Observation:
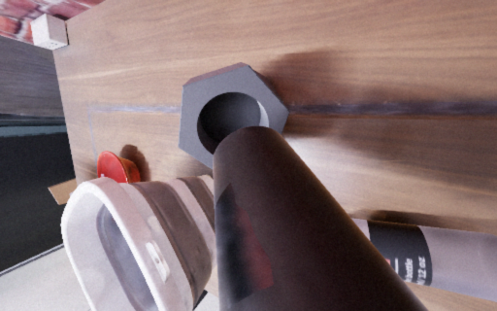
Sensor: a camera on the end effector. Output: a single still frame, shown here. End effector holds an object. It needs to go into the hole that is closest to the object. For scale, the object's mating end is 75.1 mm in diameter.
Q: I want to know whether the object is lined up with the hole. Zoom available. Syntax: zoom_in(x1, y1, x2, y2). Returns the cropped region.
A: zoom_in(130, 31, 410, 311)
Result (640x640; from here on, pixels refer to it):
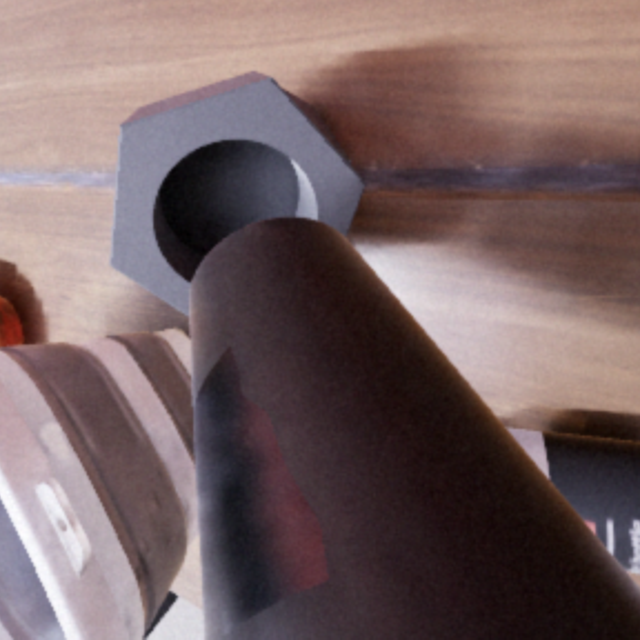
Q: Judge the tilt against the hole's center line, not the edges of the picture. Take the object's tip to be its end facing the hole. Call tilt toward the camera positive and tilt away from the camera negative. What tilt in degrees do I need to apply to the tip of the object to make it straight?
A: -10.4°
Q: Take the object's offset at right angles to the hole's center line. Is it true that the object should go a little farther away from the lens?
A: No
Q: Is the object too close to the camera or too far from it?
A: Too far
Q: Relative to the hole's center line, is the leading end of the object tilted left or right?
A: Left
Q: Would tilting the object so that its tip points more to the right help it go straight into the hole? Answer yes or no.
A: yes
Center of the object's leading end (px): (275, 289)
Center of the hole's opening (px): (237, 225)
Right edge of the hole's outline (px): (316, 203)
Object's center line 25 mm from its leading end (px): (292, 332)
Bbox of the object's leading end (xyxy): [189, 214, 354, 346]
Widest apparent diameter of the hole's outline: 165 px
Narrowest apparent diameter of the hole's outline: 154 px
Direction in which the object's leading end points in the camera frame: [-0.24, -0.63, 0.74]
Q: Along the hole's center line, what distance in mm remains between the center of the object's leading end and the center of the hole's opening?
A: Hard to tell at this size: probably 19 to 39 mm. A closer look would help.
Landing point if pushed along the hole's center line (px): (263, 253)
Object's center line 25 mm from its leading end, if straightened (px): (287, 324)
